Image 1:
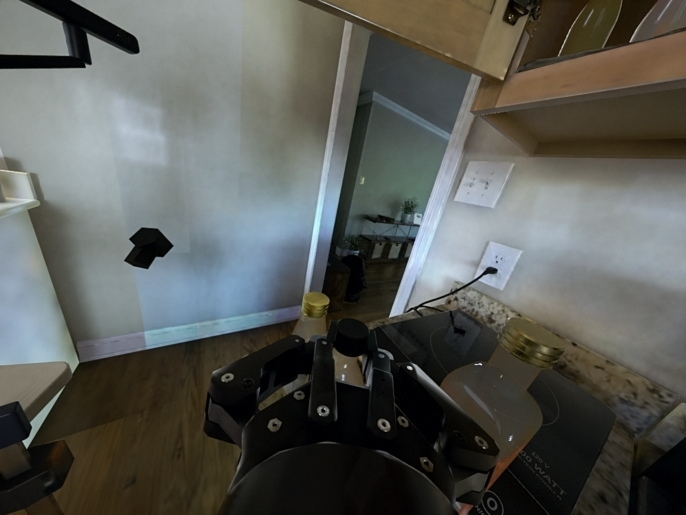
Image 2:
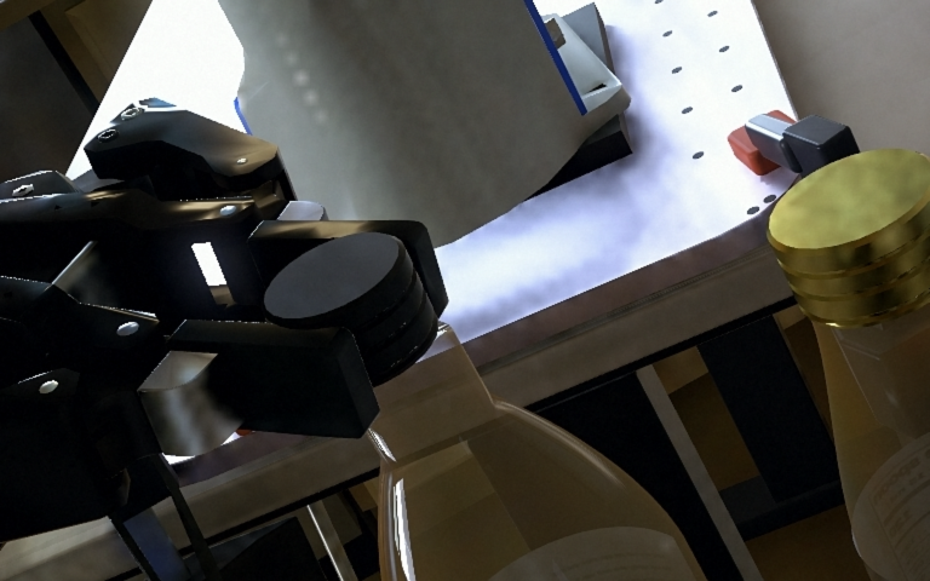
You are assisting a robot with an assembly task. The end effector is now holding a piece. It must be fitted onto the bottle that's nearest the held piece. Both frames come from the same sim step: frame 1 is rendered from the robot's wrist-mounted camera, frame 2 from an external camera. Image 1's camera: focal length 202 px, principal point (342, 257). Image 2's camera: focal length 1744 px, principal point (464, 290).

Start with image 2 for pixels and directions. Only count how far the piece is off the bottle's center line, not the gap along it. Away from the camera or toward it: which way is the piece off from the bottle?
away

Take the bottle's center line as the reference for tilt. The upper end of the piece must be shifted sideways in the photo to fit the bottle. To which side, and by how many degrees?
Left, 4°

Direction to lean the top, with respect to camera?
Away from the camera.

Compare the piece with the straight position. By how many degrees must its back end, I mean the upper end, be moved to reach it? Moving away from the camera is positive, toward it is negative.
+3°

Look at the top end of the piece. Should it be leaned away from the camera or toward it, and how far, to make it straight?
Away from the camera, 3 degrees

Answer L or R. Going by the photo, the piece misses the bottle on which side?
L

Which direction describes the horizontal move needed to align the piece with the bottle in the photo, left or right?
Right
